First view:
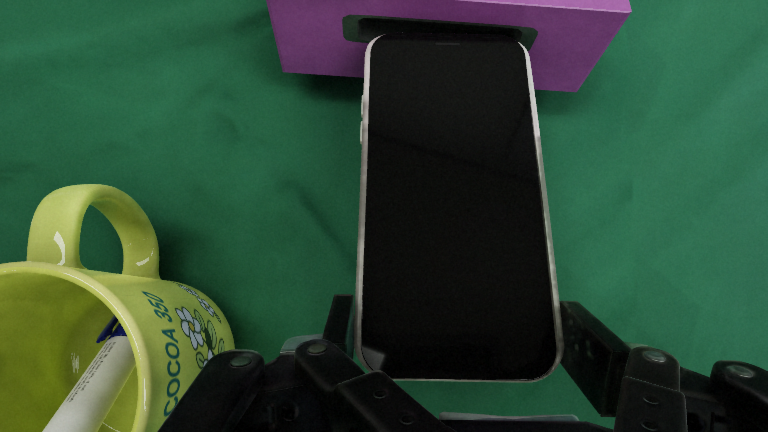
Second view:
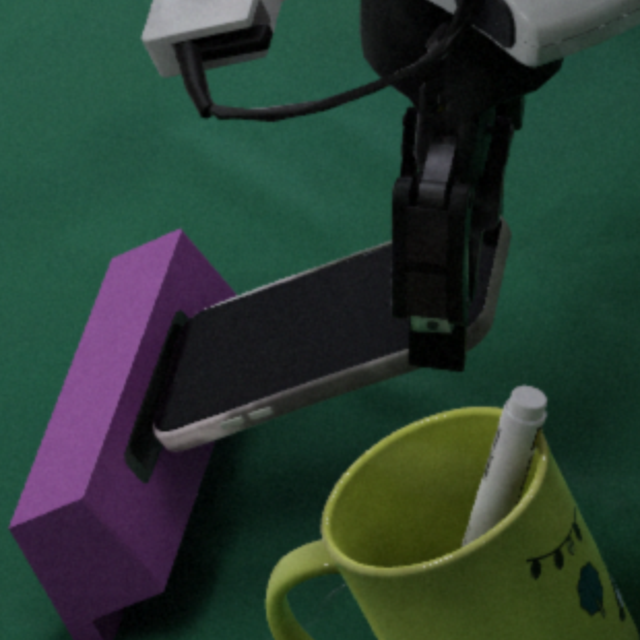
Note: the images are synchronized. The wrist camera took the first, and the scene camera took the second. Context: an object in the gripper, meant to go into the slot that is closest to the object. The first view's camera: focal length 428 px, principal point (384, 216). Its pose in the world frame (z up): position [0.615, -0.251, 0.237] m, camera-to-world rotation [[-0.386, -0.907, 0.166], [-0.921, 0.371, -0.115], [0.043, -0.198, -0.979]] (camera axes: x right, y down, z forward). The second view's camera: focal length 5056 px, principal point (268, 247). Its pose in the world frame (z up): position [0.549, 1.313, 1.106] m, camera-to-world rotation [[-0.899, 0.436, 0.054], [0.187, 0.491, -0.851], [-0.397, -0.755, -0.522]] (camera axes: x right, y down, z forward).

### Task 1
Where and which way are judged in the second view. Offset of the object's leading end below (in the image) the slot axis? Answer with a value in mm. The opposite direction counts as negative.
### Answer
-2.0

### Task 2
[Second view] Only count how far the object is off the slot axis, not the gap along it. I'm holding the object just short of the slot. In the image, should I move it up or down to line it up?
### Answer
down

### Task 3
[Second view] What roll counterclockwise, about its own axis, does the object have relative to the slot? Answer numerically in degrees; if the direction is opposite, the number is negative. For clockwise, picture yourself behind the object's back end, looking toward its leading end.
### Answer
2

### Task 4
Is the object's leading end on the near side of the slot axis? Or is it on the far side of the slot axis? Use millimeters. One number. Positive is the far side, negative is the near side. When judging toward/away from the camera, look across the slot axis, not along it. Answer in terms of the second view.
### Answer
2.4

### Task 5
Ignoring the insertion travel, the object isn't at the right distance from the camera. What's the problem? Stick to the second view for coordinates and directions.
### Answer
It's too far from the camera.

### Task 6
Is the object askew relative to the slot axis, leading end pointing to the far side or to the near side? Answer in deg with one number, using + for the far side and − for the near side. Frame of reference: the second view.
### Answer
-4

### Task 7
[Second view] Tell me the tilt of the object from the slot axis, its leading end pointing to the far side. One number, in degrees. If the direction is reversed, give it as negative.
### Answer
-4

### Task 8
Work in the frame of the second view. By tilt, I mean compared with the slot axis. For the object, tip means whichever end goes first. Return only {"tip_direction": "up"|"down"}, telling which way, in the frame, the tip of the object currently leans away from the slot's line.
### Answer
{"tip_direction": "up"}

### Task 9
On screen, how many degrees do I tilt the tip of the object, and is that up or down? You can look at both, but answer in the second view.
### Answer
3°, down
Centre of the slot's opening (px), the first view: (438, 35)
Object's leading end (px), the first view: (445, 39)
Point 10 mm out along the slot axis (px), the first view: (438, 51)
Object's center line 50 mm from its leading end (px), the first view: (448, 133)
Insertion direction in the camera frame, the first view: [0.04, -0.91, 0.41]
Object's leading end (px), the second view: (170, 387)
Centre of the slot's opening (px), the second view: (163, 396)
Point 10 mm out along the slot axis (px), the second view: (183, 387)
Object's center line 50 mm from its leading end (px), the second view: (278, 350)
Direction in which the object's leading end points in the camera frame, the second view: [-0.83, 0.30, 0.47]
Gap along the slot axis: 3.0 mm
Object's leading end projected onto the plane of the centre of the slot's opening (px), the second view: (164, 390)
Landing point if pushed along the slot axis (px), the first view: (445, 35)

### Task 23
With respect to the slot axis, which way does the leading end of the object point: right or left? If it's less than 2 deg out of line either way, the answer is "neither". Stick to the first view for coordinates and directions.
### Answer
neither

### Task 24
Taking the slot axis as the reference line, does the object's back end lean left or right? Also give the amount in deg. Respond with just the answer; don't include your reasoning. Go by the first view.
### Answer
Right, 1 deg
